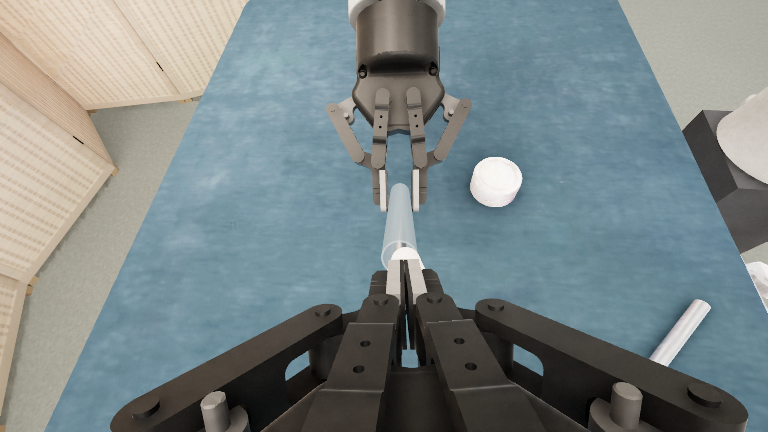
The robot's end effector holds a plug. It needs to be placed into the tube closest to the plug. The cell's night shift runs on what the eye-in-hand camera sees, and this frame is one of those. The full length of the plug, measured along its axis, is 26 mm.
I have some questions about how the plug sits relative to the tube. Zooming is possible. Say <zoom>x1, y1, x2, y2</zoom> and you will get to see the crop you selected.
<zoom>360, 200, 460, 300</zoom>
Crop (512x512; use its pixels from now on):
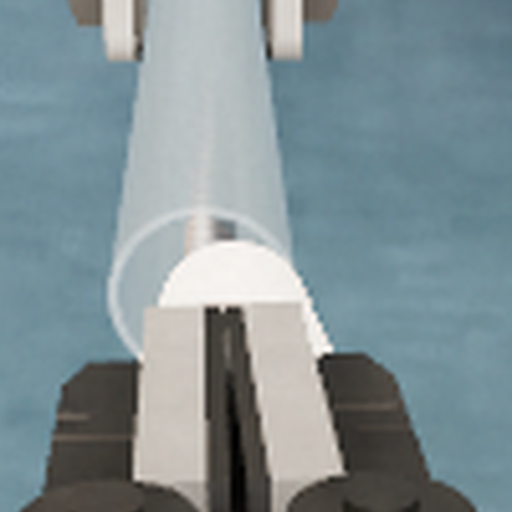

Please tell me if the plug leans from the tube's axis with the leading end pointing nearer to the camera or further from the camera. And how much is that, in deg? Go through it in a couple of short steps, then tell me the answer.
If it were straight, the plug would be seen about 22° from end-on
It's seen about 24° from end-on
Its rear end leans 24 - 22 = 2° further from the camera, so its leading end points nearer to the camera
Answer: 2° nearer

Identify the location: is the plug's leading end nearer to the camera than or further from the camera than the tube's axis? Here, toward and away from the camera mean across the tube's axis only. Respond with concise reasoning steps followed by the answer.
Leading end at (233, 306), tube at (202, 297)
Gap along the axis ≈ 10.6 mm
Pushed straight in, it lands at (231, 270)
Its miss has a component of 26.0 px nearer to the camera
Scale that way ≈ 8.45 px/mm
Offset = 26.0 / 8.45 = 3.1 mm
Answer: nearer
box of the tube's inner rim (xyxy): [120, 218, 285, 375]
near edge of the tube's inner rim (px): (200, 217)
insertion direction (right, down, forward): [0.04, -0.25, 0.97]
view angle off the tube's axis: 22°
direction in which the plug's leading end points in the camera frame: [0.04, -0.28, 0.96]
